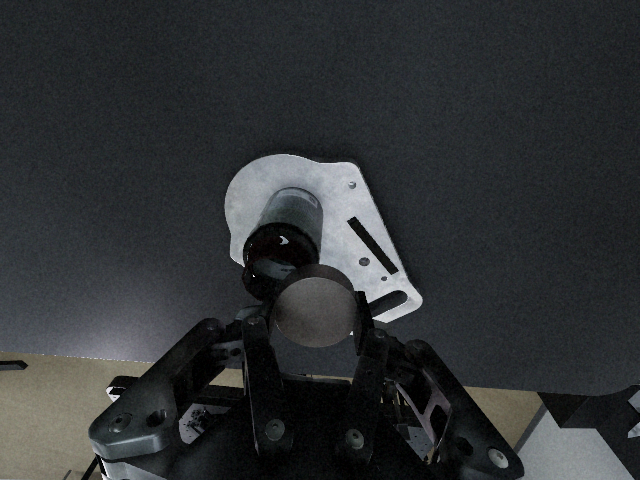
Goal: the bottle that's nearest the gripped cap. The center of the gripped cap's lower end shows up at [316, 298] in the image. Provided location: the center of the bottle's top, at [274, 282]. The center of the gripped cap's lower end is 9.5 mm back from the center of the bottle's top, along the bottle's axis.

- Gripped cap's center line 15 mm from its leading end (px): [316, 311]
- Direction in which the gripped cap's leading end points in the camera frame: [0.00, -0.36, 0.93]
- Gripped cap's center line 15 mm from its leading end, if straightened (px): [315, 315]
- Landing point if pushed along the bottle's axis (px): [317, 289]

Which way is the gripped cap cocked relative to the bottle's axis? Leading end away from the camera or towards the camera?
Away

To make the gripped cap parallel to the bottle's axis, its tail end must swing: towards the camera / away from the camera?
Away

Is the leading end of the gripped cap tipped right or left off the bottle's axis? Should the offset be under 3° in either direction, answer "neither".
neither
